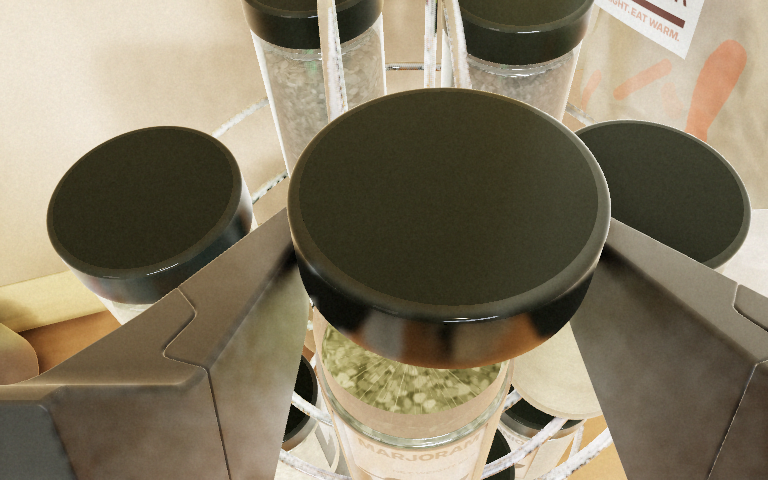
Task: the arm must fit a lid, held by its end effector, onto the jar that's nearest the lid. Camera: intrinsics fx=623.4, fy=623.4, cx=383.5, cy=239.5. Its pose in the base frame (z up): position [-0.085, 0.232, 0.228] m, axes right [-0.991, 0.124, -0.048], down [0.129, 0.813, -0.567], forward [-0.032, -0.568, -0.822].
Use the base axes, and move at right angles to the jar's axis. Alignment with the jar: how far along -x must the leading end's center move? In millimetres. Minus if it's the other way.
-4.2

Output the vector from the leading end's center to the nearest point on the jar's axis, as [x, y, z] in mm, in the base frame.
[4.2, -3.8, 0.0]

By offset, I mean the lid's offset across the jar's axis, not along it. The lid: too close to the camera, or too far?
Too close

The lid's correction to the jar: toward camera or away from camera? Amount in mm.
Away from camera, 3.0 mm.

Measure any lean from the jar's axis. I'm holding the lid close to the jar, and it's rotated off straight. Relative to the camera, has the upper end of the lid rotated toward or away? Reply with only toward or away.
away

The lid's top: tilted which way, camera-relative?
Away from the camera.

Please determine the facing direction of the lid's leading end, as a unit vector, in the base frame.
[0.03, 0.09, -1.00]

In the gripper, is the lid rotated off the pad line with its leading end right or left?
right

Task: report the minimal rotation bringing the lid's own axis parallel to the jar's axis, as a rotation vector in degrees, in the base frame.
[-5, 1, 0]

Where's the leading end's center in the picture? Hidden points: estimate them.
[442, 239]

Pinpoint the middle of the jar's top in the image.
[414, 339]

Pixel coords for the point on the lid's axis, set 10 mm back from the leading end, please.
[445, 193]

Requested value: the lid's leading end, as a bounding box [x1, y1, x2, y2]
[297, 142, 592, 369]

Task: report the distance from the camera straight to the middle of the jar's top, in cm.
13.4 cm

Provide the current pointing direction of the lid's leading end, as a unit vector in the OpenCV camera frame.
[0.03, 0.64, 0.77]

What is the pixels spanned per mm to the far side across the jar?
4.3

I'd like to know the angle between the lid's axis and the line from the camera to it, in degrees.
39.8

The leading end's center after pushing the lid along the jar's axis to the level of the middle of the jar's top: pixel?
[436, 352]
